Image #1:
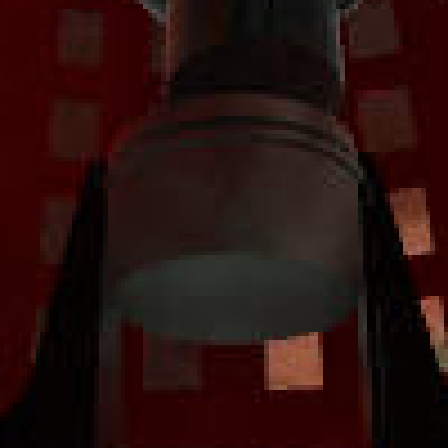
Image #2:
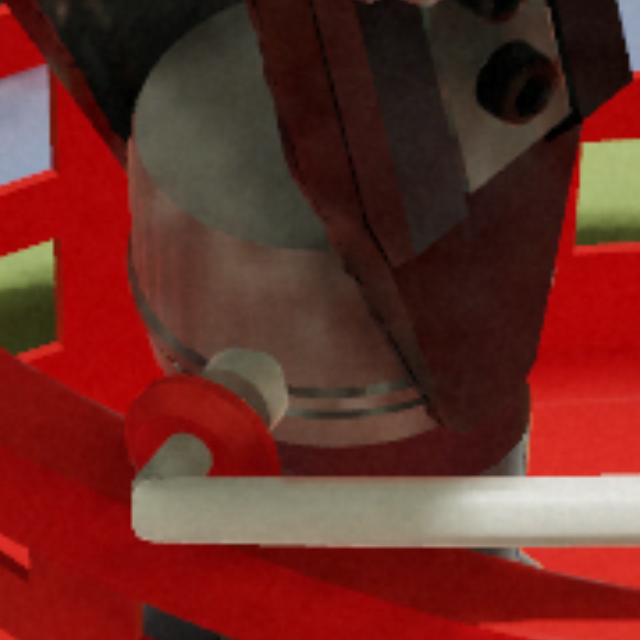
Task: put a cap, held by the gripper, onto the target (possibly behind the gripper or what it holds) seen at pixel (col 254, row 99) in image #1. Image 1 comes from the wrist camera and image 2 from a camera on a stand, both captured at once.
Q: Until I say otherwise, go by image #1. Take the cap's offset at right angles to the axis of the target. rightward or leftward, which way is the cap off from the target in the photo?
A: leftward
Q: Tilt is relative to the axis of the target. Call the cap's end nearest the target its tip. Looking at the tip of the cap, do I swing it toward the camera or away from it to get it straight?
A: Away
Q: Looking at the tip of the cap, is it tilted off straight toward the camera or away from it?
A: Toward
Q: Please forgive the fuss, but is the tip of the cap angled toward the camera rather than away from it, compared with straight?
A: Yes
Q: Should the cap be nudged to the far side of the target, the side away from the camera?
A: No
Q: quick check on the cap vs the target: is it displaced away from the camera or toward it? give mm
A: away from the camera, 1.5 mm
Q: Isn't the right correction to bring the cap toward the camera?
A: Yes
